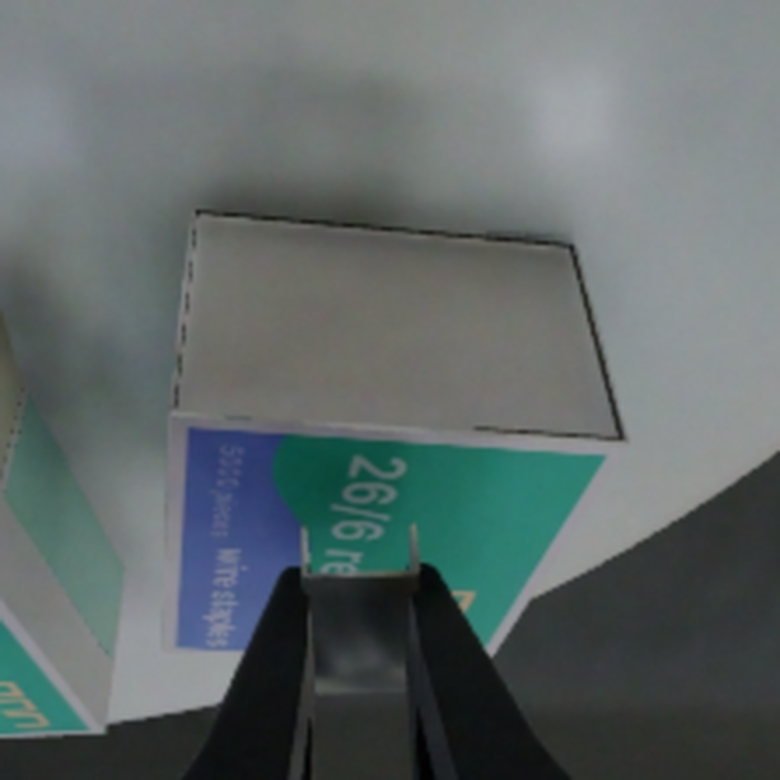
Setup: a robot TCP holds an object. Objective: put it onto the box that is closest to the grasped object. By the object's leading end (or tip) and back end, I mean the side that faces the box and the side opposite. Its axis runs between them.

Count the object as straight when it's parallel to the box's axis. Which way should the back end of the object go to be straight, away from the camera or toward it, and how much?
Away from the camera, 1.8 degrees.
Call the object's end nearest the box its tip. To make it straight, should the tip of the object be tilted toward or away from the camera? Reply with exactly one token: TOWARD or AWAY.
TOWARD
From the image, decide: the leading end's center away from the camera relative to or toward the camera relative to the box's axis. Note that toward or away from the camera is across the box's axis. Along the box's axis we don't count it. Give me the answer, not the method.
Toward
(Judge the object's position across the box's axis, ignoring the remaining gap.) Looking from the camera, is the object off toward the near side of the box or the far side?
Near side
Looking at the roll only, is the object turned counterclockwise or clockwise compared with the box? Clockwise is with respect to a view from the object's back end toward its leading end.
Counterclockwise
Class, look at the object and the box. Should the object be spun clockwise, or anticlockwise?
clockwise
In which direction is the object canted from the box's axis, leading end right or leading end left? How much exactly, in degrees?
0.4 degrees left
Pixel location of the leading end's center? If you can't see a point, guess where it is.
(358, 591)
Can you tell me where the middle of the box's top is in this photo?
(359, 566)
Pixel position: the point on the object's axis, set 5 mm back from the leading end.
(360, 632)
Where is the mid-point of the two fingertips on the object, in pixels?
(358, 603)
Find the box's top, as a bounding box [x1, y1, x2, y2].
[159, 413, 634, 668]
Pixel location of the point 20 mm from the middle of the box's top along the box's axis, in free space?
(365, 715)
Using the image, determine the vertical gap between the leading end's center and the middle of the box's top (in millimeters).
11
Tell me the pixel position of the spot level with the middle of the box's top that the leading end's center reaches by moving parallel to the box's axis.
(355, 512)
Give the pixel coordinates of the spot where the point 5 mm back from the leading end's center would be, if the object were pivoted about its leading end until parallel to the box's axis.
(360, 632)
